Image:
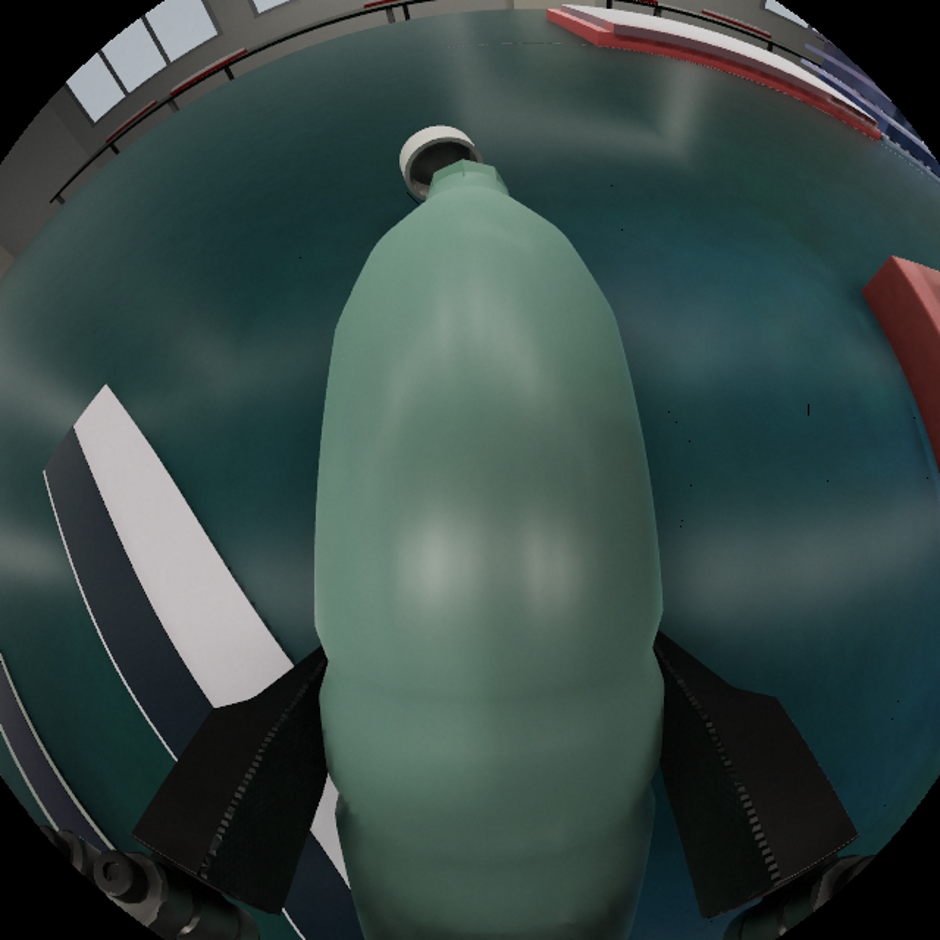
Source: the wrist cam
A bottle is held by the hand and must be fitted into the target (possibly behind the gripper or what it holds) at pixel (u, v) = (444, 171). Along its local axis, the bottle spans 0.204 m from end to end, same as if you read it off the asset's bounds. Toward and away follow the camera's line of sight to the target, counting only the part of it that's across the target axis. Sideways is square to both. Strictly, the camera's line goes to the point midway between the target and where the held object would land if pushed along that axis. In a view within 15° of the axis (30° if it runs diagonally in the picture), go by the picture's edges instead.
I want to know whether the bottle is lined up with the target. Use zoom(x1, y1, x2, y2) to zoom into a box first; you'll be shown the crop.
zoom(290, 10, 760, 480)
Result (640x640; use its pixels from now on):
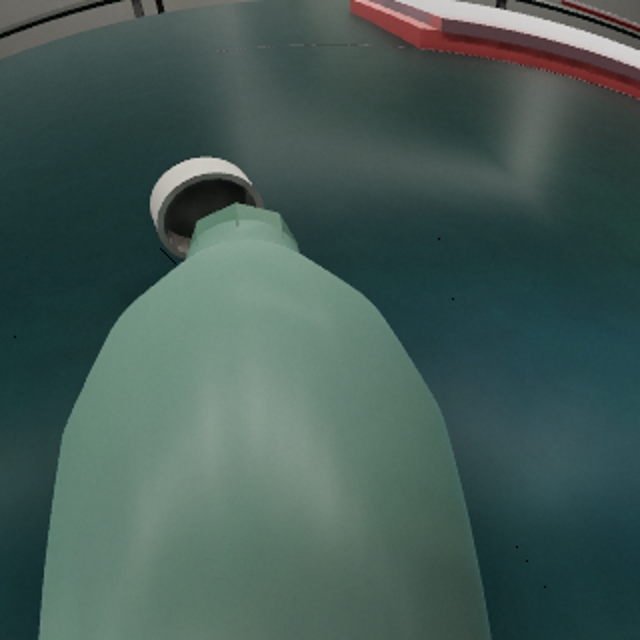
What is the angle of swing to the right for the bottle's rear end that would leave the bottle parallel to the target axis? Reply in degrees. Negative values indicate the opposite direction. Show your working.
Leading end at (242, 247)
50 mm back along its center line: (251, 404)
If it were straight, that would be at (316, 389)
The difference has a component of 65.5 px to the left
At about 5.86 px/mm, that's 65.5 / 5.86 = 11.2 mm
Its rear end leans asin(11.2 / 50) = 13° that way, so its leading end points to the right
=> 13
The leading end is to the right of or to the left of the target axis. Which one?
right
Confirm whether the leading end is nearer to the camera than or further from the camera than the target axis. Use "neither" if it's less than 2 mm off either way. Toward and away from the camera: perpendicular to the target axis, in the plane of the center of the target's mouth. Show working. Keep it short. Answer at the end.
Leading end at (242, 247), target at (211, 219)
Gap along the axis ≈ 31.6 mm
Pushed straight in, it lands at (212, 197)
Its miss has a component of 19.5 px nearer to the camera
Scale that way ≈ 2.99 px/mm
Offset = 19.5 / 2.99 = 6.5 mm
=> nearer
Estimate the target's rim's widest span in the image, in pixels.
95
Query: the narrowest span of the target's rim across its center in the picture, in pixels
76
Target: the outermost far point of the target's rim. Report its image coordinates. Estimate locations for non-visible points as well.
(230, 251)
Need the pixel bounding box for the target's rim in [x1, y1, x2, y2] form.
[164, 178, 256, 257]
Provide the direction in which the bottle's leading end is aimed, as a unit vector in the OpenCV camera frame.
[-0.04, -0.96, 0.28]
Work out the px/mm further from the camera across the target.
2.9
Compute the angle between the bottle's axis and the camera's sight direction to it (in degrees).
33
